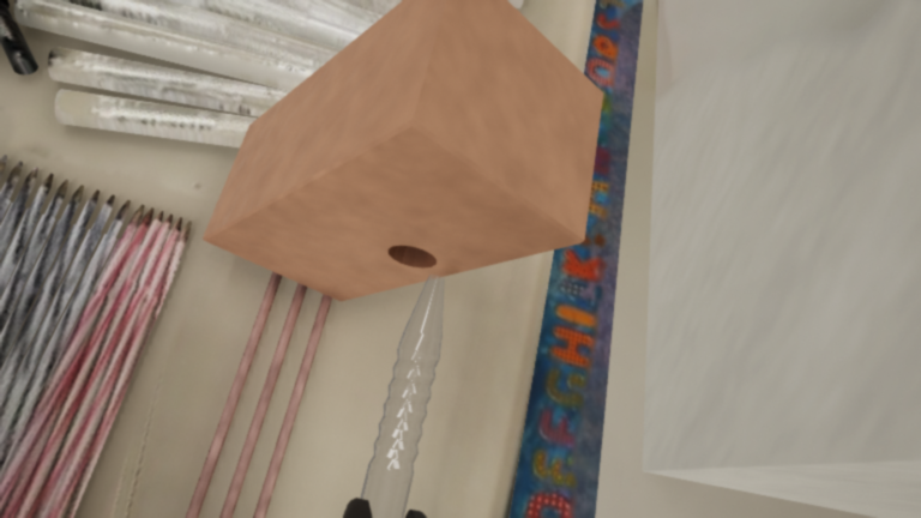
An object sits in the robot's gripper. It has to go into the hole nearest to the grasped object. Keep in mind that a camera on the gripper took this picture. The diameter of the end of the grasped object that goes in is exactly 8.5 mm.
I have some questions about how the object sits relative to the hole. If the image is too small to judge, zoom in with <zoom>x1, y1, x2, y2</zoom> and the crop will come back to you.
<zoom>320, 200, 530, 410</zoom>
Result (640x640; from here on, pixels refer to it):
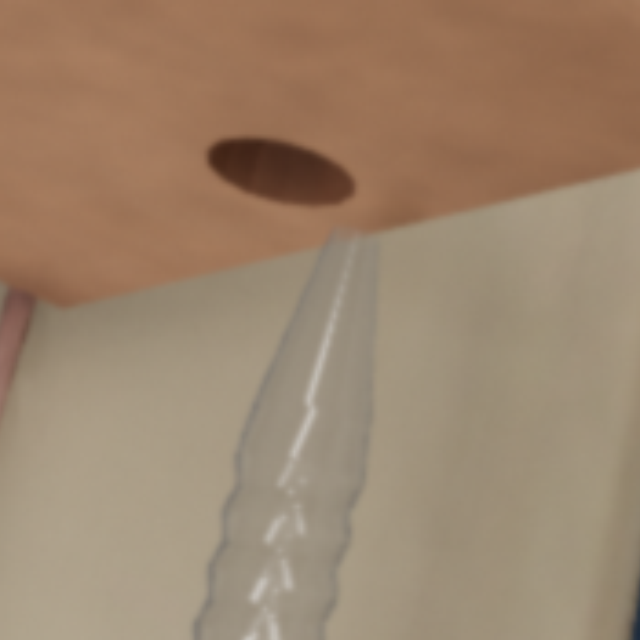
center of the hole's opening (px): [280, 173]
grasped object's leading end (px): [355, 235]
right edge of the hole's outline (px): [356, 191]
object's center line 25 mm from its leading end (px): [276, 569]
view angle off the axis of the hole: 67 degrees
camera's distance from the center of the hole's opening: 14.2 cm
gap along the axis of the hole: 4.8 mm
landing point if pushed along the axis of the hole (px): [369, 177]
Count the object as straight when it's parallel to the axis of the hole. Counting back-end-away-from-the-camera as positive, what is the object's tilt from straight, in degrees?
5 degrees
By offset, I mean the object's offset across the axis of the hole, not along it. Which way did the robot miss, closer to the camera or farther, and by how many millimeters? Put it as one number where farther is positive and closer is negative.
-3.2 mm
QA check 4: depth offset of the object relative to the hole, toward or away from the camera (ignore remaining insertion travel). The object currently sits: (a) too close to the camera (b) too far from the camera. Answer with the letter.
a
